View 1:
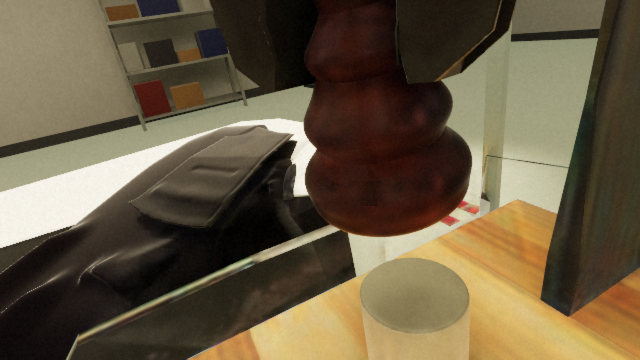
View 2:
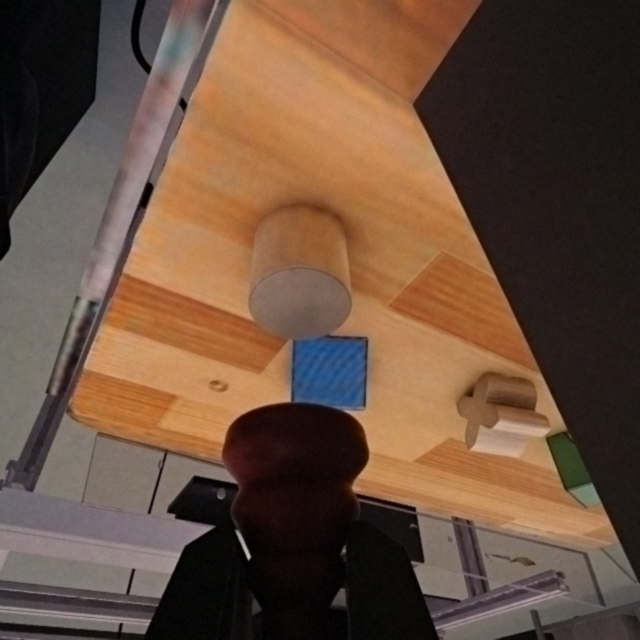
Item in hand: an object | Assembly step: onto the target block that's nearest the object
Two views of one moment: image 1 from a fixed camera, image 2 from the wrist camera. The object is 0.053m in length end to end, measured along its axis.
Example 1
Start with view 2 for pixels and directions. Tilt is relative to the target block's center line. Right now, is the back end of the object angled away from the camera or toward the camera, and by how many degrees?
Away from the camera, 9 degrees
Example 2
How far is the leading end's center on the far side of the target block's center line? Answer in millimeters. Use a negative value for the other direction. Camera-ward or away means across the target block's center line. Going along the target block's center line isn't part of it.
7.0
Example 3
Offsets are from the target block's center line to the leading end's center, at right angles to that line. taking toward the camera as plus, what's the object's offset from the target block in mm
-7.0 mm
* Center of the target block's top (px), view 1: (412, 289)
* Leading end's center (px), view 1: (388, 194)
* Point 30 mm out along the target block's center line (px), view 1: (405, 189)
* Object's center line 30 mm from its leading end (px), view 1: (365, 55)
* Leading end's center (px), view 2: (296, 424)
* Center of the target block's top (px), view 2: (300, 307)
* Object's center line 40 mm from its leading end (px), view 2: (295, 623)
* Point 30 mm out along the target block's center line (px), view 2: (300, 400)
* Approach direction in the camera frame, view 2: [-0.03, -0.73, 0.69]
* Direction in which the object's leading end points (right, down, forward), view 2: [-0.03, -0.82, 0.57]
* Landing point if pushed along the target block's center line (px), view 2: (296, 325)
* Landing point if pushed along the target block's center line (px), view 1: (398, 305)
